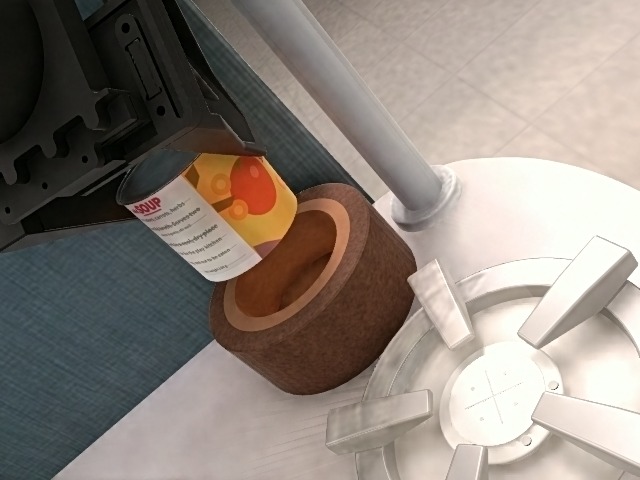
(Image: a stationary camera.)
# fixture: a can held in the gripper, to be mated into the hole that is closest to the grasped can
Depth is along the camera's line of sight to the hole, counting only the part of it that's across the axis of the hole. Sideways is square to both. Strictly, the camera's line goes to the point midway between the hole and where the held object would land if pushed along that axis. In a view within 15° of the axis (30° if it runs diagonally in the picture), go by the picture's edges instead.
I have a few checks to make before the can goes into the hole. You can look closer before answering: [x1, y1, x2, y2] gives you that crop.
[110, 80, 420, 390]
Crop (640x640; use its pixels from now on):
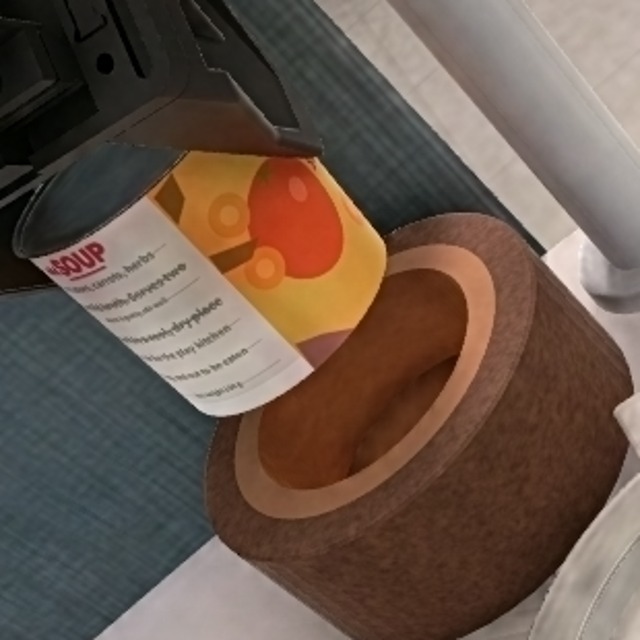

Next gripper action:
Tilt the can's tail end 4° toward the bottom of the picture, pivoting on its leading end. Shift the can 2.7 mm toward the viewer. Then guide it straight in.
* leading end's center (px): x=285, y=318
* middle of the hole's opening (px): x=358, y=374
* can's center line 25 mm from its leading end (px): x=216, y=245
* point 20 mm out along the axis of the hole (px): x=305, y=325
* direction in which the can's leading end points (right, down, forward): [0.57, 0.65, 0.50]
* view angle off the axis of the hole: 59°
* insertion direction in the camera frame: [0.60, 0.59, 0.53]
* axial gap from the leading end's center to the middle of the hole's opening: 23.7 mm
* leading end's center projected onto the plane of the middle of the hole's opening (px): x=349, y=376
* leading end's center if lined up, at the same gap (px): x=294, y=316
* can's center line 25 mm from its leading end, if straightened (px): x=212, y=251
